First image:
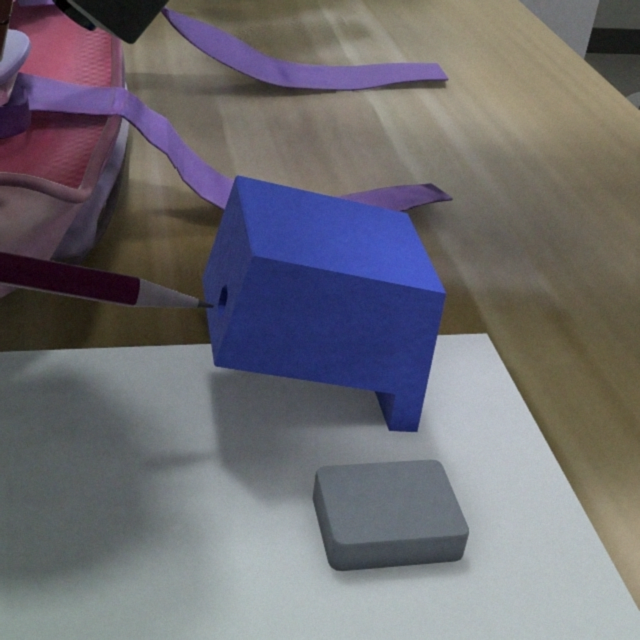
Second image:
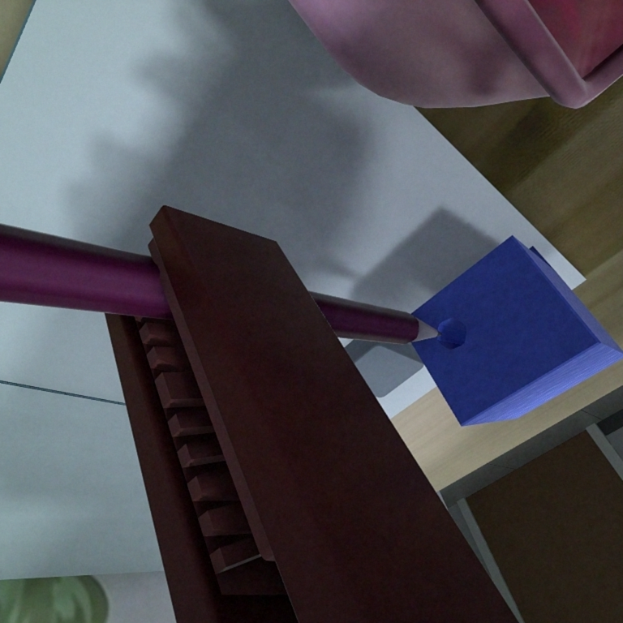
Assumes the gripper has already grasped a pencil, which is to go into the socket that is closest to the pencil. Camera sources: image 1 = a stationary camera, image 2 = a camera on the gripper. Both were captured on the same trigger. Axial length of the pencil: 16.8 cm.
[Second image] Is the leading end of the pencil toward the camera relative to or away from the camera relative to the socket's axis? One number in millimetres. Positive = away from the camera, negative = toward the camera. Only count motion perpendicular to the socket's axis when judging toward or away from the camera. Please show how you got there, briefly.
The second image: leading end at (440, 334), socket at (451, 333)
The first image: leading end at (213, 306), socket at (222, 300)
Let g be the gap along the axis, d the offset away from the second image's camera, and s the offset downward in the second image
s ≈ 0.9 mm
In the second image it looks 2.9 mm out along the axis: 0.4 g + 0.92 d - 0.01 s = 2.9
In the first image it looks 2.2 mm out along the axis: 0.97 g - 0.04 d - 0.23 s = 2.2
Solving: g = 2.6 mm, d = 2.0 mm
Answer: 2.0

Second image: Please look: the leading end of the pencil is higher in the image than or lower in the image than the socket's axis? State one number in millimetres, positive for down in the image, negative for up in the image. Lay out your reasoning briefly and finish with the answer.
Leading end at (440, 334), socket at (451, 333)
Gap along the axis ≈ 2.6 mm
Pushed straight in, it lands at (444, 334)
Its miss has a component of 2.9 px down in the image
Scale that way ≈ 3.4 px/mm
Offset = 2.9 / 3.4 = 0.9 mm
Answer: 0.9

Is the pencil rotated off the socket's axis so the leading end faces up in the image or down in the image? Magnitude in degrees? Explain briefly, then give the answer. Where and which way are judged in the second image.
Leading end at (440, 334)
50 mm back along its center line: (339, 317)
If it were straight, that would be at (340, 311)
The difference has a component of 6.0 px down in the image
At about 4.76 px/mm, that's 6.0 / 4.76 = 1.3 mm
Its tail end leans asin(1.3 / 50) = 1° that way, so its leading end points up in the image
Answer: 1° up
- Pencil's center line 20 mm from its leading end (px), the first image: (140, 293)
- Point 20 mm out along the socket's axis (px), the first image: (150, 287)
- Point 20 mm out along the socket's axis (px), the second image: (420, 326)
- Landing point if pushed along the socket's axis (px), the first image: (222, 308)
